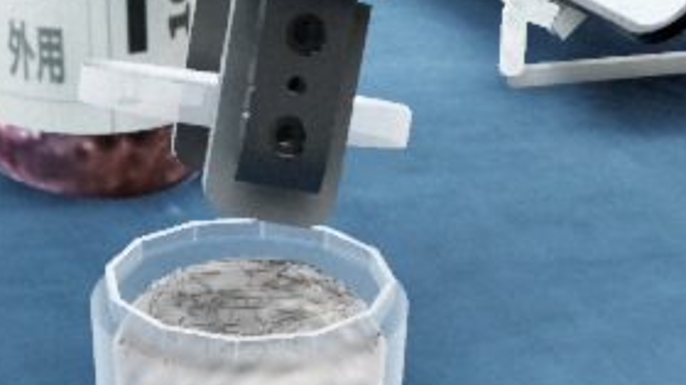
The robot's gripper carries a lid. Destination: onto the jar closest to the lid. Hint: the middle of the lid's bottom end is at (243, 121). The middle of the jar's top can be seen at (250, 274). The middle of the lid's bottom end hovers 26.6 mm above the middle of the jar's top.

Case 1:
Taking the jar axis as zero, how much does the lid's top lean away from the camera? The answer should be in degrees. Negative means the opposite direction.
+16
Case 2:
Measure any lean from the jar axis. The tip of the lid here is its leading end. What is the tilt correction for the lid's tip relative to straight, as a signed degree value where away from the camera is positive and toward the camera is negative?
+16°
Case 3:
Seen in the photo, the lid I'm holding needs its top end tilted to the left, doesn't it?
Yes
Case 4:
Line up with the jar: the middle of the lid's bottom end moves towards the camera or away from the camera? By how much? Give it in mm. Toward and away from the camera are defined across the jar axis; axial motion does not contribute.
towards, 10.4 mm
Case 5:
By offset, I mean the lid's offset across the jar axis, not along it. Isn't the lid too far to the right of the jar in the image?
No
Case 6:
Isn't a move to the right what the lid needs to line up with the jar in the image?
Yes
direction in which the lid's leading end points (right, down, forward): [-0.15, 0.96, 0.23]
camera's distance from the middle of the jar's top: 28.5 cm
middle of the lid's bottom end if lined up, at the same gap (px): (251, 140)
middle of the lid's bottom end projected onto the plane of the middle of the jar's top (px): (243, 251)
